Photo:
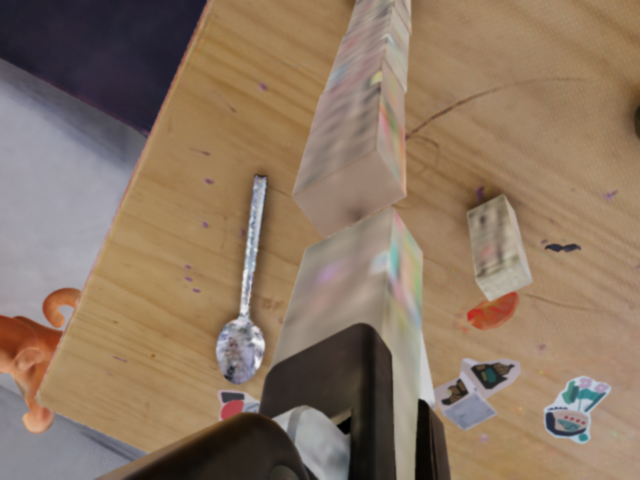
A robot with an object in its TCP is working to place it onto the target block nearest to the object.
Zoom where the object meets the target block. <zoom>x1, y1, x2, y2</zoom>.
<zoom>180, 40, 570, 430</zoom>
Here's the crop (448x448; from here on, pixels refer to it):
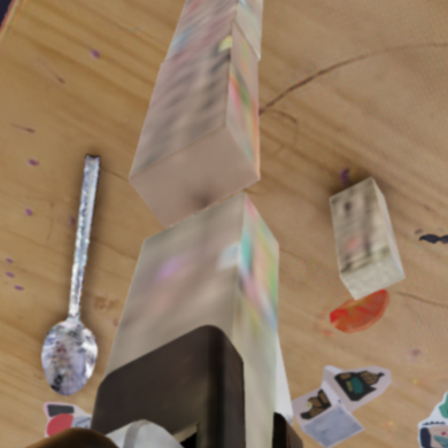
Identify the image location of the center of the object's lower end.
(210, 241)
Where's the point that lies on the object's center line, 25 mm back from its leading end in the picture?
(200, 313)
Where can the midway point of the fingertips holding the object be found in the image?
(202, 407)
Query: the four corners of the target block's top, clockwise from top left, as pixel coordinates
(126, 179), (224, 124), (261, 180), (164, 230)
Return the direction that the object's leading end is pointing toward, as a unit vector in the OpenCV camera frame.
[0.13, -0.52, 0.85]
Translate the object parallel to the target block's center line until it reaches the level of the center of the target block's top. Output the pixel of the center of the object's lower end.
(213, 217)
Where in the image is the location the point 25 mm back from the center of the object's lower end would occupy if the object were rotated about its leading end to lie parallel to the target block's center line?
(203, 314)
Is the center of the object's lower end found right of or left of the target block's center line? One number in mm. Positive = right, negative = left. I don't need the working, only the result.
5
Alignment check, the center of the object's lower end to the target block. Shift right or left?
Left
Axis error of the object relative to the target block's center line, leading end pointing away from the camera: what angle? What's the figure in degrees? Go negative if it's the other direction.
0
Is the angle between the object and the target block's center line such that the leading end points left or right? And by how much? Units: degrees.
1° right
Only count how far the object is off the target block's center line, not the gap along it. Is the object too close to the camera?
No.
